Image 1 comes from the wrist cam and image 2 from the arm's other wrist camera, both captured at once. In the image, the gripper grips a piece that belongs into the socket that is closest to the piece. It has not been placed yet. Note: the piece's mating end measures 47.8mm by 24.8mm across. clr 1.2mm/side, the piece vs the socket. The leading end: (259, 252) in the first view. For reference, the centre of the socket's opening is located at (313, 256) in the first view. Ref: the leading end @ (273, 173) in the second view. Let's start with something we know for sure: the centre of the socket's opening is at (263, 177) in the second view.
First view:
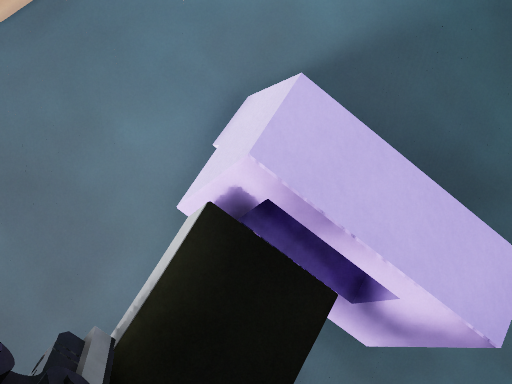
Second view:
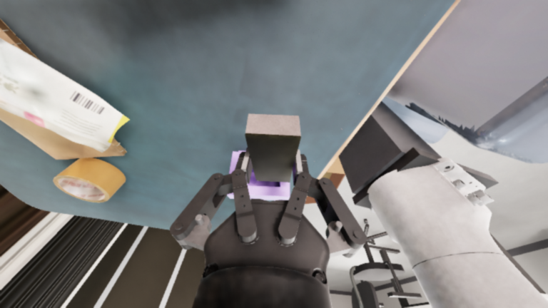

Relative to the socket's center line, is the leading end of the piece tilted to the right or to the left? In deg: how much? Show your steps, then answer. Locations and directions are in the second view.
Leading end at (273, 173)
50 mm back along its center line: (273, 157)
If it were straight, that would be at (274, 159)
The difference has a component of 0.3 px to the left
At about 0.84 px/mm, that's 0.3 / 0.84 = 0.4 mm
Its rear end leans asin(0.4 / 50) = 0° that way
Answer: 0°
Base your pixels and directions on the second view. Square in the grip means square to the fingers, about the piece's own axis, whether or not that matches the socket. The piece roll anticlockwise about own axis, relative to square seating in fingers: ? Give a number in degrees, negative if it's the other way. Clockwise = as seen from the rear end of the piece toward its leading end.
-1
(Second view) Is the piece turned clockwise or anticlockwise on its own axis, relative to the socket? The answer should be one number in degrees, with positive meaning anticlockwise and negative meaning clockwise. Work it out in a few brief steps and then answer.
Across its leading end, its midline runs from (257, 172) to (289, 174)
Matched to the socket, that would run from (257, 173) to (289, 174)
So it's rolled about 1° clockwise
Answer: -1
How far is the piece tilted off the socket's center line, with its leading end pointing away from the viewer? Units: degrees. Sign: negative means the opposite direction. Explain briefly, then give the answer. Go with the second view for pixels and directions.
If it were straight, the piece would be seen about 20° from end-on
It's seen about 23° from end-on
Its rear end leans 23 - 20 = 3° away from the viewer, so its leading end points toward the viewer
Answer: -3
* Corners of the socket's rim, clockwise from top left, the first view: (233, 216), (268, 198), (400, 298), (352, 303)
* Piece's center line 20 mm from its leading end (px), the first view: (225, 308)
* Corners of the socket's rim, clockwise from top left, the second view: (247, 168), (280, 169), (280, 186), (245, 185)
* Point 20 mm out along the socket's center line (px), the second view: (263, 172)
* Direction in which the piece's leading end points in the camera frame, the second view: [0.00, 0.49, 0.87]
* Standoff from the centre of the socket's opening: 8.2 mm
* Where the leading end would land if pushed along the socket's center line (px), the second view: (273, 175)
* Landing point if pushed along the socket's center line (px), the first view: (272, 230)
